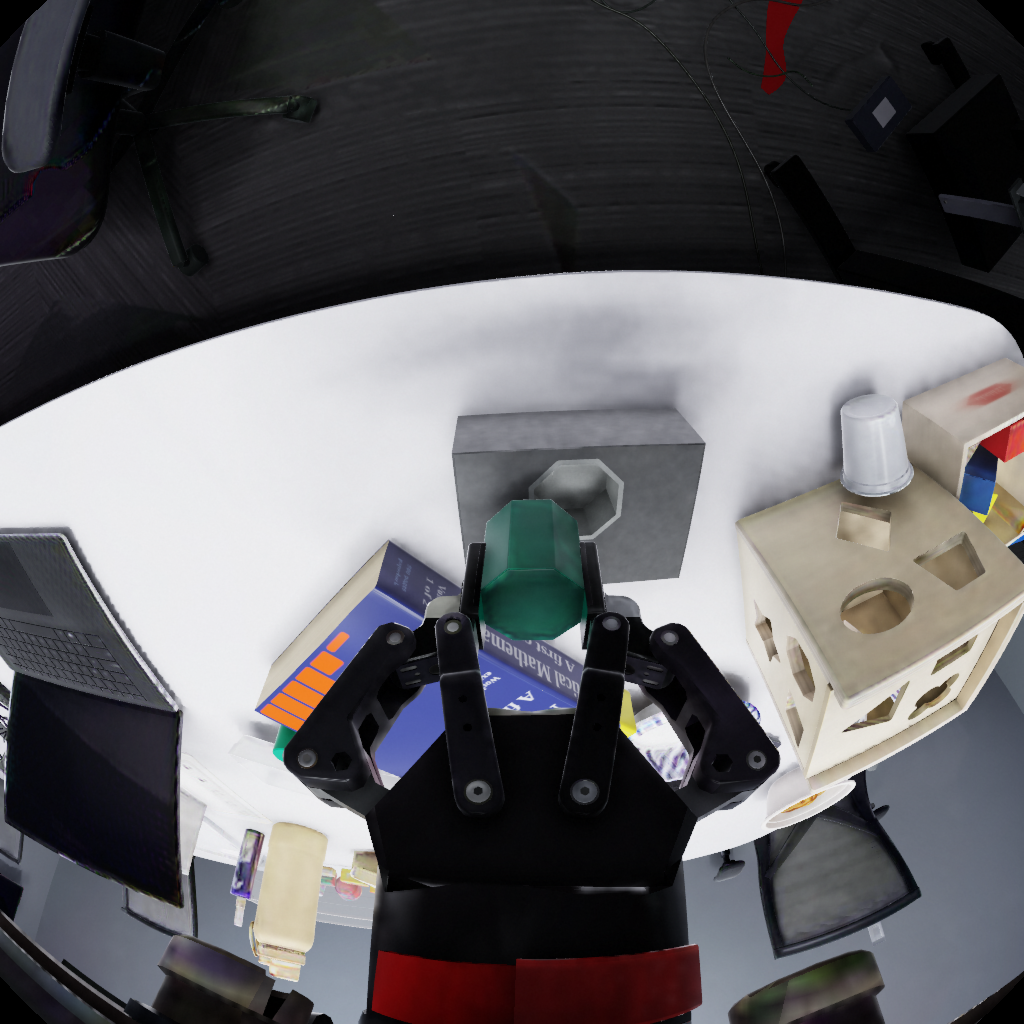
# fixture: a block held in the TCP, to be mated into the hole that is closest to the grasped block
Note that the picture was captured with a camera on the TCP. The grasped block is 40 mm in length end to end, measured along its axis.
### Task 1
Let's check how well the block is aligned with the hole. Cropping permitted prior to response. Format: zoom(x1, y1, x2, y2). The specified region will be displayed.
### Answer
zoom(360, 320, 670, 630)
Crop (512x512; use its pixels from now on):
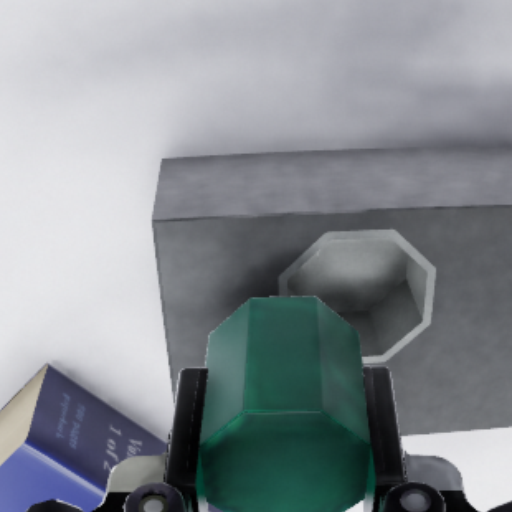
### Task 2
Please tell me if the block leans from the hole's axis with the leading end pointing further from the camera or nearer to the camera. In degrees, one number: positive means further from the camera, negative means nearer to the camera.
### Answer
-2
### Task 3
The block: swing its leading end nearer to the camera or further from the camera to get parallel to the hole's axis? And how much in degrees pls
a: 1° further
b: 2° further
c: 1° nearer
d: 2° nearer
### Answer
b
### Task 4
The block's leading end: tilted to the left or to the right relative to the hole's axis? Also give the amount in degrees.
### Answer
4° right
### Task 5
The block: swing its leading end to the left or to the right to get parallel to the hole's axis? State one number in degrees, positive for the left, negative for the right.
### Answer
+4
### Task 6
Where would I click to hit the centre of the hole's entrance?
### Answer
(357, 300)
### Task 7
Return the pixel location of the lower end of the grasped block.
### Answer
(284, 356)
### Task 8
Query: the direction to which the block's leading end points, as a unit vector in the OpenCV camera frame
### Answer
[0.02, -0.59, 0.80]
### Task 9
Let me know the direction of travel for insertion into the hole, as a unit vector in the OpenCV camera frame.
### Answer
[-0.04, -0.56, 0.83]
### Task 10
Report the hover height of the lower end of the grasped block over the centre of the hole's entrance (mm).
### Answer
23.0
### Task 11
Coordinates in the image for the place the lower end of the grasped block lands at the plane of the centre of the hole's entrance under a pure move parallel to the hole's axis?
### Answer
(278, 306)
